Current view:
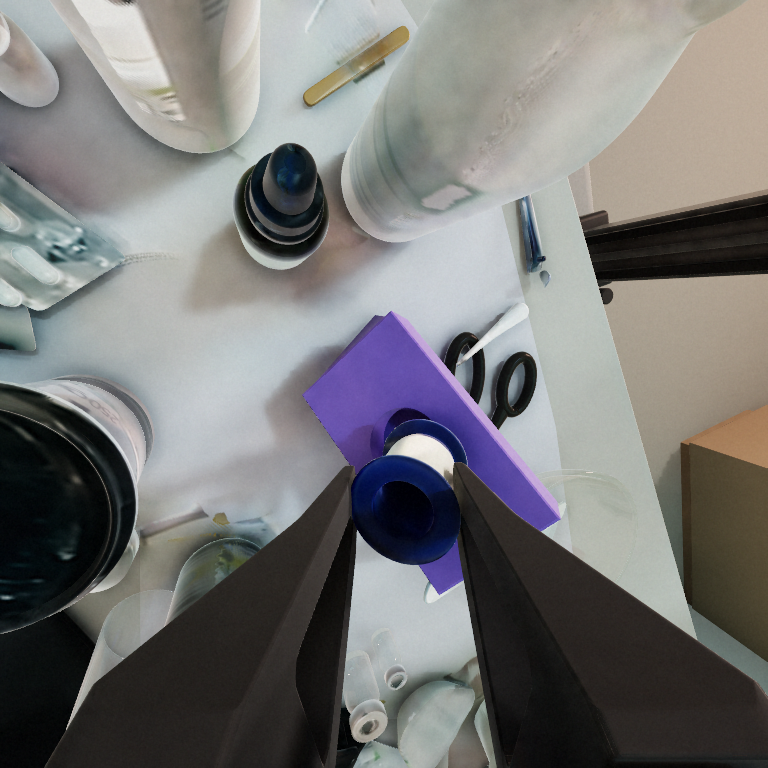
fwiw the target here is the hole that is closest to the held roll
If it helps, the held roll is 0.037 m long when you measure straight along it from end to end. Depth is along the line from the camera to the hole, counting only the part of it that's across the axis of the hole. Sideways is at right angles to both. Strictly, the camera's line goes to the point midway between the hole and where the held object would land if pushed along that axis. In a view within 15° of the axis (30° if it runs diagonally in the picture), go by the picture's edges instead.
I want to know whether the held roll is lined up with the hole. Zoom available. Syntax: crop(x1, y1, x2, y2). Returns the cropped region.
crop(330, 340, 550, 560)
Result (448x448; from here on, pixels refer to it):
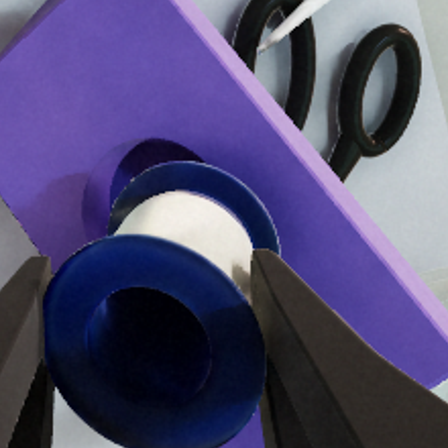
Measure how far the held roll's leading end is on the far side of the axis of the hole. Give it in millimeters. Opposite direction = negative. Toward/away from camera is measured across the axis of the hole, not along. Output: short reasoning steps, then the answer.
Leading end at (192, 246), hole at (154, 217)
Gap along the axis ≈ 12.6 mm
Pushed straight in, it lands at (209, 234)
Its miss has a component of 40.1 px nearer to the camera
Scale that way ≈ 4.88 px/mm
Offset = 40.1 / 4.88 = 8.2 mm
Final answer: -8.2
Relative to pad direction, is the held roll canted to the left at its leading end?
no
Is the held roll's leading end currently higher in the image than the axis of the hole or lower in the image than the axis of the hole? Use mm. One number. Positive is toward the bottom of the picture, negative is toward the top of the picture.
7.9
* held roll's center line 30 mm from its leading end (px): (155, 323)
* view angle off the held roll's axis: 23°
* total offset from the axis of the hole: 11.4 mm
